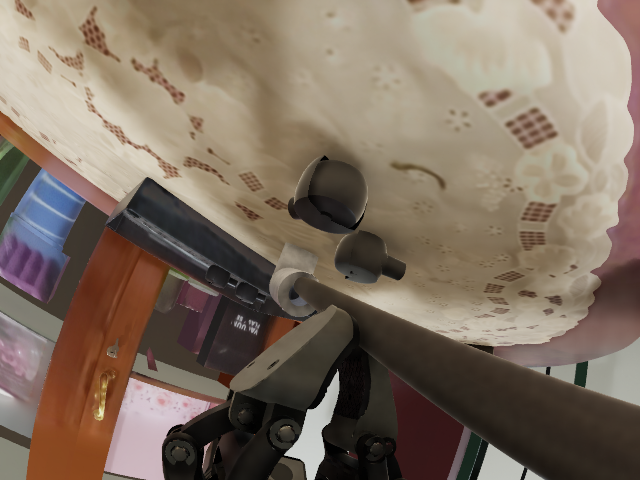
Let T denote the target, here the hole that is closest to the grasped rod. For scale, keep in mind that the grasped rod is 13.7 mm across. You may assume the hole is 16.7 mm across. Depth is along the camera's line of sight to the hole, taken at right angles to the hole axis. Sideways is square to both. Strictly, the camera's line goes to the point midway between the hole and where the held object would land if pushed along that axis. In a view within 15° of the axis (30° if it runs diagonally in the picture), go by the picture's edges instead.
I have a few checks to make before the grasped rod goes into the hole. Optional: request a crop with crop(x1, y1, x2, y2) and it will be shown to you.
crop(250, 250, 350, 350)
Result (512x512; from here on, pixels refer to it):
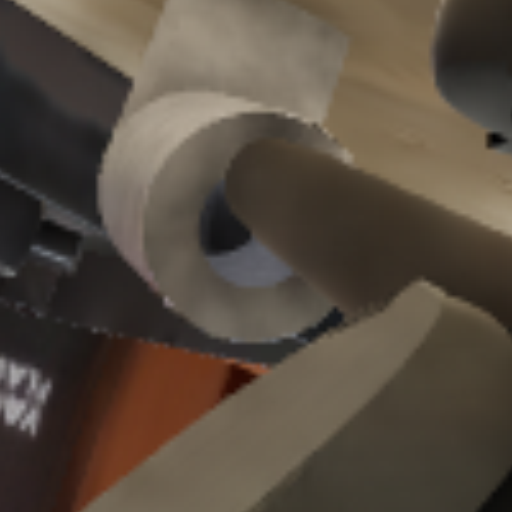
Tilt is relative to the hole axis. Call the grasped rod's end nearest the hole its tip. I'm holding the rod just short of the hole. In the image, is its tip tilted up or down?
Up
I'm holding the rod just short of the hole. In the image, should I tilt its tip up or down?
Down
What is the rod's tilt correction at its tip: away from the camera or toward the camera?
The tip needs 3° toward the camera.
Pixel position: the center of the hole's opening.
[258, 227]
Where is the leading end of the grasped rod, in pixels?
[269, 184]
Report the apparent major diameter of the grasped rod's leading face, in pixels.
94 px
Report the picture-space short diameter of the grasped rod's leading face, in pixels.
91 px
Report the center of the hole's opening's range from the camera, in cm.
21.2 cm
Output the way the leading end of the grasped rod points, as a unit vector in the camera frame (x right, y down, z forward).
[-0.24, 0.03, 0.97]
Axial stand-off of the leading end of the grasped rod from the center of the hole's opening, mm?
Hard to tell at this size: probably 0 to 9 mm. A closer look would help.
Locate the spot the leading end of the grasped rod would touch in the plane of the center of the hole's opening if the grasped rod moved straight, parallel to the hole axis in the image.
[266, 182]
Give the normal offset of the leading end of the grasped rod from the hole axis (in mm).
6 mm
